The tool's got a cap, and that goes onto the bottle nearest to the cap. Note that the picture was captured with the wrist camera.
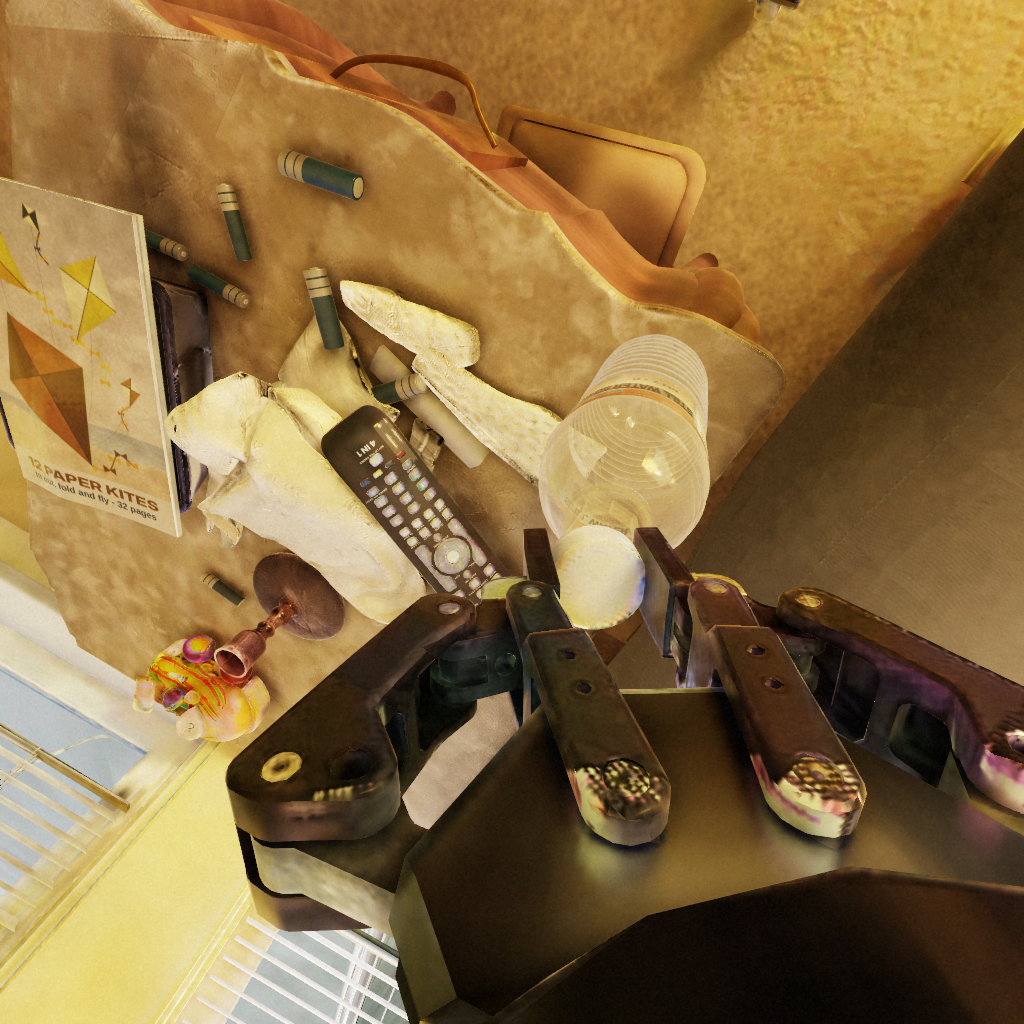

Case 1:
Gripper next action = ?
Tilt the cap's tail end 17 deg to the left and 13 deg further from the camera, pivoting on its leading end. Then slide it straight on.
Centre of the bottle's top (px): (601, 541)
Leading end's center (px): (591, 570)
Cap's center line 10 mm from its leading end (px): (597, 586)
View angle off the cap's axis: 27 deg
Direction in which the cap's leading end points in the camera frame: [-0.04, -0.34, 0.94]
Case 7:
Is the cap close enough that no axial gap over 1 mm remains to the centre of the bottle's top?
No
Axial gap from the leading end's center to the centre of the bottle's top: 17.1 mm
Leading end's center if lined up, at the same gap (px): (592, 570)
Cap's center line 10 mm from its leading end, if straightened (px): (585, 589)
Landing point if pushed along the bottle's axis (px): (600, 541)
